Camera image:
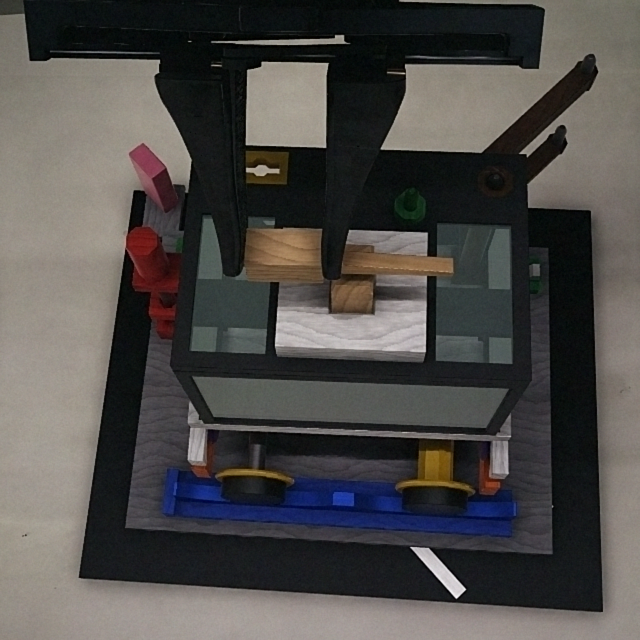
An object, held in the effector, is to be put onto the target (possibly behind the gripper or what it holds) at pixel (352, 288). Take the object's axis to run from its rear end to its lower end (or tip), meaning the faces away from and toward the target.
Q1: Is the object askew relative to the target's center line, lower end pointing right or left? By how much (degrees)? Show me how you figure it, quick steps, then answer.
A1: Lower end at [350, 266]
10 mm back along its center line: [350, 256]
If it were straight, that would be at [350, 256]
The difference has a component of 0.3 px right
At about 2.75 px/mm, that's 0.3 / 2.75 = 0.1 mm
Its rear end leans asin(0.1 / 10) = 1° that way, so its lower end points left
Answer: Left, 1 deg
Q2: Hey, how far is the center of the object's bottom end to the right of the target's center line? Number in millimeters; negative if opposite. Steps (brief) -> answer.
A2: Lower end at [350, 266], target at [352, 288]
Gap along the axis ≈ 31.6 mm
Pushed straight on, it lands at [350, 296]
Its miss has a component of 2.0 px left
Scale that way ≈ 2.47 px/mm
Offset = 2.0 / 2.47 = 0.8 mm
Answer: -0.8
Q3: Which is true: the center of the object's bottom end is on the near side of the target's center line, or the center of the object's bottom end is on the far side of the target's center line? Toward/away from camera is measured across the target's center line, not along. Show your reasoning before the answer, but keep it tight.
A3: Lower end at [350, 266], target at [352, 288]
Gap along the axis ≈ 31.6 mm
Pushed straight on, it lands at [350, 296]
Its miss has a component of 8.5 px to the near side
Scale that way ≈ 2.31 px/mm
Offset = 8.5 / 2.31 = 3.7 mm
Answer: Near side
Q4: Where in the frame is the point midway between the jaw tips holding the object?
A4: [283, 265]
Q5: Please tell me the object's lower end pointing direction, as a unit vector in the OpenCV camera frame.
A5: [0.02, 0.31, 0.95]
